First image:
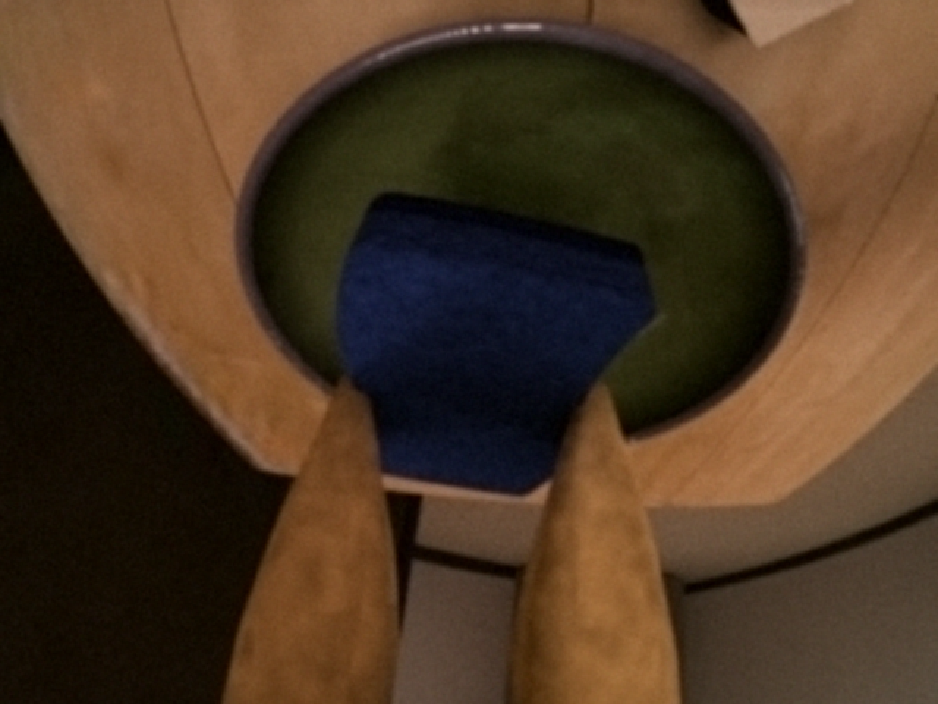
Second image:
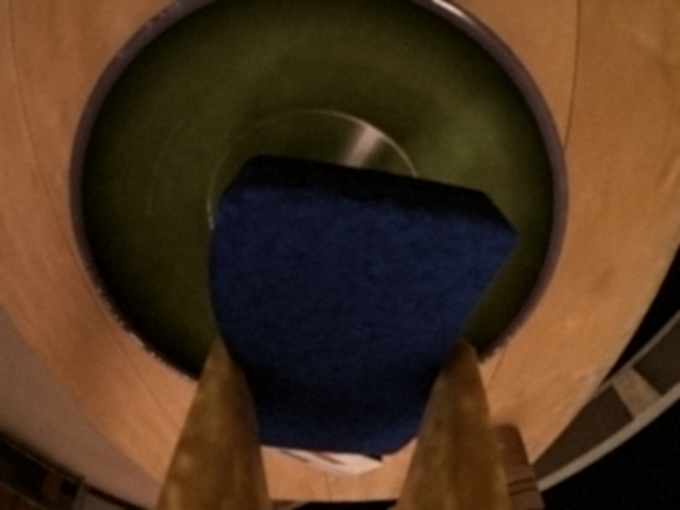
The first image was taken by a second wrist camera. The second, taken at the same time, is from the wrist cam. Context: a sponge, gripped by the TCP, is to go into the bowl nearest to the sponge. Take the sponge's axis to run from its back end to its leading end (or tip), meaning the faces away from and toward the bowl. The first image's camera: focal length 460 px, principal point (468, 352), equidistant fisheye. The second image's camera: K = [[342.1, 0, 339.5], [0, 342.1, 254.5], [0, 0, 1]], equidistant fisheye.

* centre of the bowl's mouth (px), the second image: (307, 275)
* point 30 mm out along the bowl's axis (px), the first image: (512, 405)
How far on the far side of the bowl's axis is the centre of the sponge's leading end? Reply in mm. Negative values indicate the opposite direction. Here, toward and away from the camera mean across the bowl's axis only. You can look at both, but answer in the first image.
-8.3
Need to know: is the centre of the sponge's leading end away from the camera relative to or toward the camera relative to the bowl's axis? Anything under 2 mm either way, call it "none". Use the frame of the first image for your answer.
toward
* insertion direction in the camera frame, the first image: [0.11, -0.79, 0.60]
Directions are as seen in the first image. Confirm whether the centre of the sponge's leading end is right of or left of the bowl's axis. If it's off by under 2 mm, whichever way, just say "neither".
left
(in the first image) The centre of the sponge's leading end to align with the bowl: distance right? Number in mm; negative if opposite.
+12.9
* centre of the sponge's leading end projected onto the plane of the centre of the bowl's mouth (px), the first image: (480, 313)
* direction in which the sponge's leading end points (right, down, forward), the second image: [0.00, -0.56, 0.83]
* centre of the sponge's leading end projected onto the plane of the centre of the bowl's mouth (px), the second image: (341, 292)
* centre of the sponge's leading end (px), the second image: (341, 328)
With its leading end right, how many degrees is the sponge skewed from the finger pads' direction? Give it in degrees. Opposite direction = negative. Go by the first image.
+3.1
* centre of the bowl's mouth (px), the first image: (516, 332)
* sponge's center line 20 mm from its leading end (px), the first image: (468, 413)
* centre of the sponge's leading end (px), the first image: (475, 359)
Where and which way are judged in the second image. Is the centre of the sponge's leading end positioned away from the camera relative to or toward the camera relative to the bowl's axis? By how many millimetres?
away, 7.4 mm
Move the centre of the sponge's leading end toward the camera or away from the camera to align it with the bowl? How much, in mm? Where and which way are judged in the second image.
toward, 7.4 mm
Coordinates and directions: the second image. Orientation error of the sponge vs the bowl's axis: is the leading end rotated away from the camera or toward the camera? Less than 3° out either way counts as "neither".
neither
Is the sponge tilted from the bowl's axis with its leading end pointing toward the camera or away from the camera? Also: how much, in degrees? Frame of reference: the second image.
toward, 0.7°
